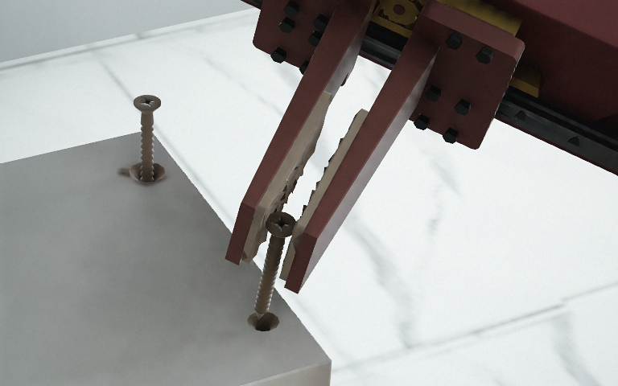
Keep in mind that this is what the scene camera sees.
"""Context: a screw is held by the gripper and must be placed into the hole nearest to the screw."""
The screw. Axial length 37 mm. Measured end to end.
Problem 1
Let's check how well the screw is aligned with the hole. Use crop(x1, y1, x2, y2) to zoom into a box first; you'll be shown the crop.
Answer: crop(170, 190, 330, 350)
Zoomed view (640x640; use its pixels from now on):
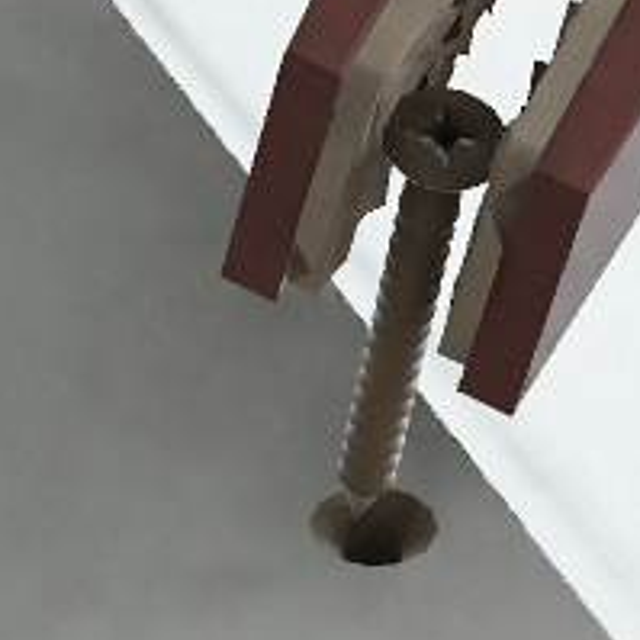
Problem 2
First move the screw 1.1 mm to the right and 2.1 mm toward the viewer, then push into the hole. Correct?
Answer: Not yet. That move goes the wrong way. Tilt the screw's top 7° to the left and 14° away from the viewer, pivoting on its lower end. Move the screw 1.1 mm to the right and 2.1 mm away from the viewer. Then slide it straight in.
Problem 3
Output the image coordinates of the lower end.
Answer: (354, 521)
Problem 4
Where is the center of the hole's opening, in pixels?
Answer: (373, 526)
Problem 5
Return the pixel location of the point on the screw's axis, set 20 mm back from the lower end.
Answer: (403, 316)
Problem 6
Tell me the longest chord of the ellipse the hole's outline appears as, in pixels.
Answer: 108
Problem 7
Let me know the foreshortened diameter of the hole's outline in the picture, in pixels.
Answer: 67
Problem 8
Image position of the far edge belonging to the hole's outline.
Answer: (375, 491)
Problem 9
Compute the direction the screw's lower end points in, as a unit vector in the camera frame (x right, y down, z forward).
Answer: [-0.16, 0.64, 0.75]
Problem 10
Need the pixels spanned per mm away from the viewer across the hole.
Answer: 10.4
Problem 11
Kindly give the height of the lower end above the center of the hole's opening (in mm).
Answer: 2.0
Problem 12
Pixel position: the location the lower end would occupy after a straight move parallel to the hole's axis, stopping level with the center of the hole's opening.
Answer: (353, 546)
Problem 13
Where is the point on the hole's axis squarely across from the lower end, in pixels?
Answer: (374, 500)
